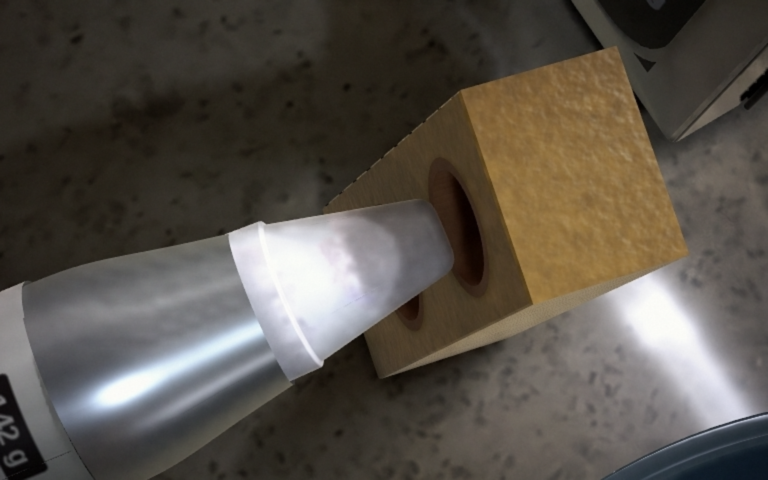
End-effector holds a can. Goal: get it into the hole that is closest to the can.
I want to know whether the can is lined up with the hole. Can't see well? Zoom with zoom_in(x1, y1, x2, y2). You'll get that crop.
zoom_in(130, 0, 590, 460)
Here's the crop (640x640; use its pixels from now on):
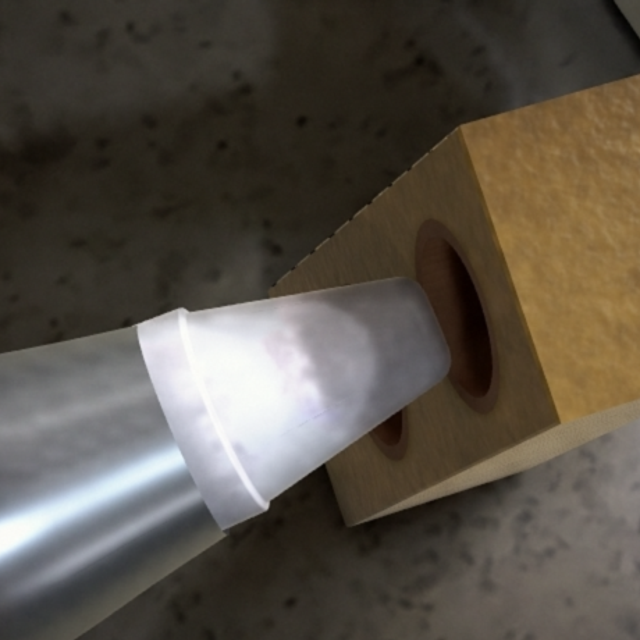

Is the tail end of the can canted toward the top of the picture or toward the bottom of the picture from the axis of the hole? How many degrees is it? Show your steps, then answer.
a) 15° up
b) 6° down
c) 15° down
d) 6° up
Leading end at (437, 321)
50 mm back along its center line: (156, 437)
If it were straight, that would be at (152, 408)
The difference has a component of 29.5 px toward the bottom of the picture
At about 6.19 px/mm, that's 29.5 / 6.19 = 4.8 mm
Its tail end leans asin(4.8 / 50) = 6° that way, so its leading end points toward the top of the picture
Answer: b

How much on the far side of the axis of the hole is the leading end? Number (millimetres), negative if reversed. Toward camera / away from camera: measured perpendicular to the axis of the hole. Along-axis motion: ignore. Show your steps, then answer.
Leading end at (437, 321), hole at (456, 316)
Gap along the axis ≈ 3.2 mm
Pushed straight in, it lands at (455, 316)
Its miss has a component of 0.8 px further from the camera
Scale that way ≈ 1.98 px/mm
Offset = 0.8 / 1.98 = 0.4 mm
Answer: 0.4

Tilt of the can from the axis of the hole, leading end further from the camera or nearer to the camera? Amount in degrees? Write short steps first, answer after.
If it were straight, the can would be seen about 71° from end-on
It's seen about 91° from end-on
Its tail end leans 91 - 71 = 20° further from the camera, so its leading end points nearer to the camera
Answer: Nearer, 20°
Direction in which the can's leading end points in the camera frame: [0.92, -0.38, -0.04]
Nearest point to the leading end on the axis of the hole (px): (438, 322)
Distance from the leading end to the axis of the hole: 0.4 mm
